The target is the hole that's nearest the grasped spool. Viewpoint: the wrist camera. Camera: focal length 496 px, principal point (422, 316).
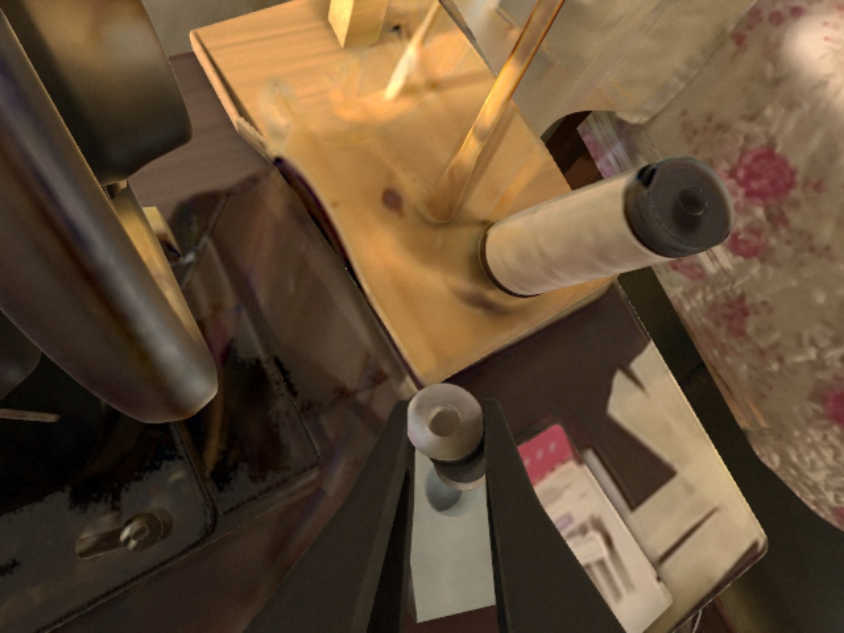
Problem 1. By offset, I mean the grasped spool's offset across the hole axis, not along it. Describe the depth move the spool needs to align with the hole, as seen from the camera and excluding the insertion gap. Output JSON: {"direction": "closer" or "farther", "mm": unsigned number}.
{"direction": "farther", "mm": 6.8}
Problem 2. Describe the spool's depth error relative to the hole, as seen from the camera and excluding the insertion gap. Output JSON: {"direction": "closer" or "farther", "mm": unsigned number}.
{"direction": "closer", "mm": 6.8}
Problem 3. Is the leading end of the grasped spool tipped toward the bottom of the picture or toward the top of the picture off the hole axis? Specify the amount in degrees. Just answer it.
down, 6°
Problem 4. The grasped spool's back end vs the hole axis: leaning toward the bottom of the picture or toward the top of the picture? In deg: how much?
up, 6°
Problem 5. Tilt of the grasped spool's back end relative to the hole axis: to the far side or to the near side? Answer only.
near side
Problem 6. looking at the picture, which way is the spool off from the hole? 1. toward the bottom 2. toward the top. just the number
2
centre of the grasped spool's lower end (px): (464, 460)
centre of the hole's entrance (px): (453, 486)
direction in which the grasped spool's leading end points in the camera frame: [0.16, 0.40, 0.90]
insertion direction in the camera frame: [-0.23, 0.29, 0.93]
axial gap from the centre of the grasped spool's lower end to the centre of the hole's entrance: 3.53 cm
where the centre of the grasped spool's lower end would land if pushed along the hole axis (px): (437, 462)
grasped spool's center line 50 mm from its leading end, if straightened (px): (526, 456)
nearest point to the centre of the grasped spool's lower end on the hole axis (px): (483, 489)
